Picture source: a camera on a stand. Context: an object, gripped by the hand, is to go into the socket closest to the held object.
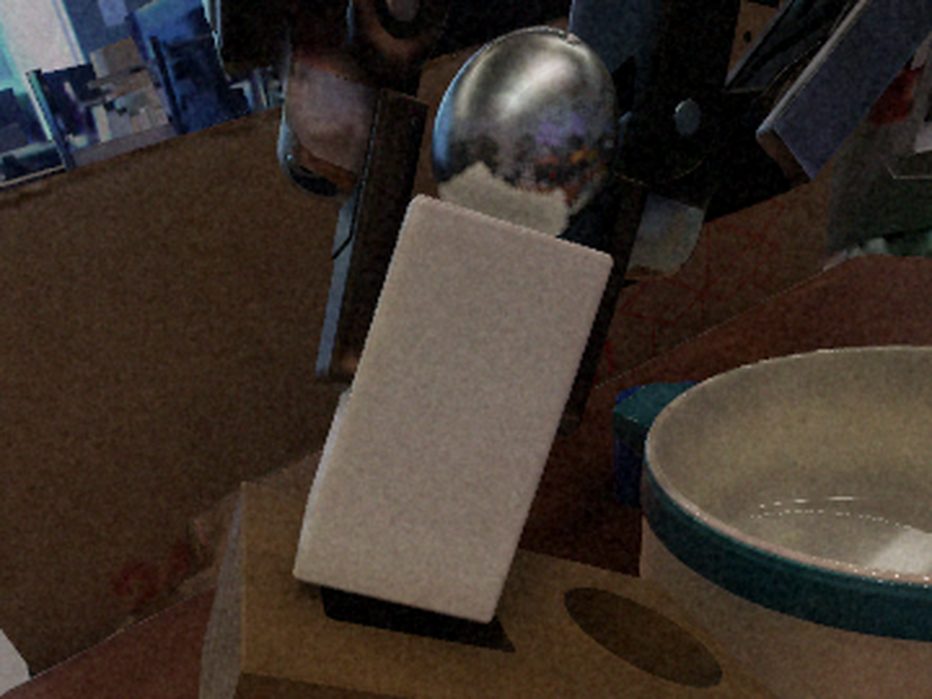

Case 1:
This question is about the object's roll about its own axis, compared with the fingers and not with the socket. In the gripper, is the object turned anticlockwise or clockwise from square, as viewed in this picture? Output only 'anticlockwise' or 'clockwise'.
clockwise

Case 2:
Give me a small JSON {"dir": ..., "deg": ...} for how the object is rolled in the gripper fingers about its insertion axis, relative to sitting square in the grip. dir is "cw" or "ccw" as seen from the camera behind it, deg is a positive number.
{"dir": "cw", "deg": 8}
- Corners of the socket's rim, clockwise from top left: [307, 520], [461, 556], [519, 654], [325, 618]
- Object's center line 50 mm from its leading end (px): [479, 279]

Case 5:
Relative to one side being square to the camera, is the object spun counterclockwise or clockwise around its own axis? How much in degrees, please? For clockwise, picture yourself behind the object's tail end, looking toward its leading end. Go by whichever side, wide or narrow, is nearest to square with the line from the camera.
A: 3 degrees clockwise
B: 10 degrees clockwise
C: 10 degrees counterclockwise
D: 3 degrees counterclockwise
C
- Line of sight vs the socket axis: 65 degrees

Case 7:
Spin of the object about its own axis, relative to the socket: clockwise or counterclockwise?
Clockwise
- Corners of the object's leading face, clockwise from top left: [305, 506], [461, 545], [491, 628], [291, 581]
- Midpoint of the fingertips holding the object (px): [437, 409]

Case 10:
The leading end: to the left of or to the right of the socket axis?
Left
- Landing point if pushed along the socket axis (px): [382, 575]

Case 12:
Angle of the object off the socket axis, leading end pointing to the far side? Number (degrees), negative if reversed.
-1
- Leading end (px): [388, 561]
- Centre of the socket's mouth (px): [404, 582]
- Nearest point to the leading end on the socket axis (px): [410, 568]
